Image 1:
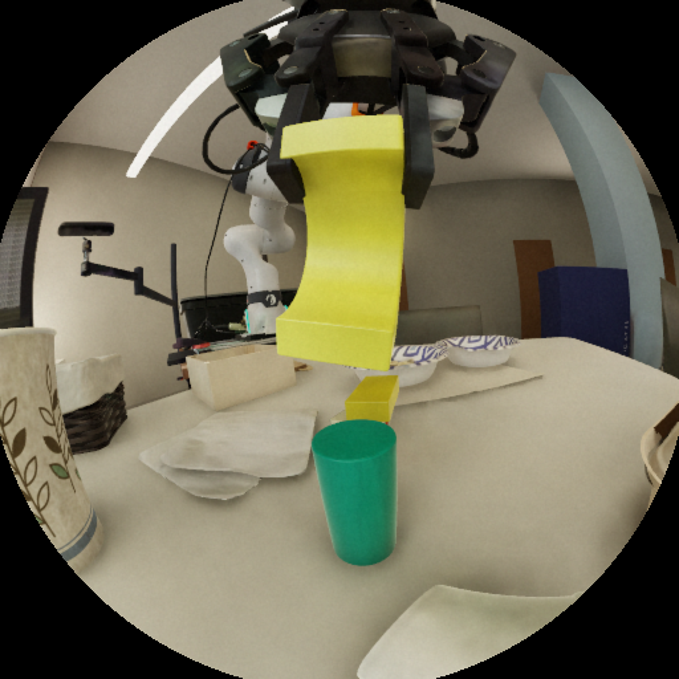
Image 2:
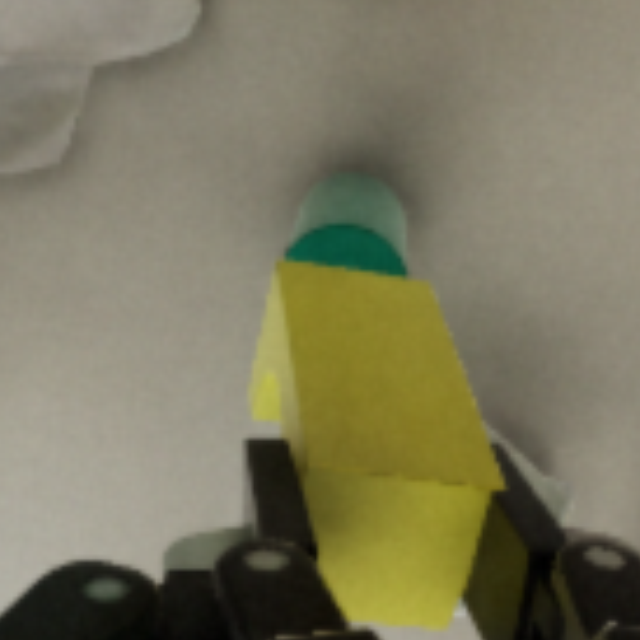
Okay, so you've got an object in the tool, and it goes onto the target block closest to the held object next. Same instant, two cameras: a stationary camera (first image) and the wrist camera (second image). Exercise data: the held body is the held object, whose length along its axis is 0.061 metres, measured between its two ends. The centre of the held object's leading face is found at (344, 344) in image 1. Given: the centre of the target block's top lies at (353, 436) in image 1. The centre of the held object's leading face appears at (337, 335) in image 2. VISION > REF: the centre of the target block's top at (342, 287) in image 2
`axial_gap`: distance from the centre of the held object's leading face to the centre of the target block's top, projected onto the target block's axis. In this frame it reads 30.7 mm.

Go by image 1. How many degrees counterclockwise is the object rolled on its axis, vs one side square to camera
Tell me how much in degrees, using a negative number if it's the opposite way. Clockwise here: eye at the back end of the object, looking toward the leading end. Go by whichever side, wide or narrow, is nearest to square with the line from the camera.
-13.8

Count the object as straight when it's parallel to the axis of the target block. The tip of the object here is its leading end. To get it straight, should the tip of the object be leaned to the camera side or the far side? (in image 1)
Lean it 12.8° to the camera side.

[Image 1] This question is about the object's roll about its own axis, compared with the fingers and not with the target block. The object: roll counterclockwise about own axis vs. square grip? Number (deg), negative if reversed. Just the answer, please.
-7.4

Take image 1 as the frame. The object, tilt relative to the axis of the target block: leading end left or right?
left
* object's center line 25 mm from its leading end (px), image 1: (347, 259)
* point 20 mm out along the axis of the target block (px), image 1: (347, 379)
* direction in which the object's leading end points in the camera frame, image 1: [-0.04, 0.95, 0.32]
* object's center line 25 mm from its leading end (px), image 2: (354, 412)
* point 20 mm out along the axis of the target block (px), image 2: (339, 317)
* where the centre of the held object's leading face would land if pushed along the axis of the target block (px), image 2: (343, 289)
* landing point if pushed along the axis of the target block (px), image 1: (353, 436)
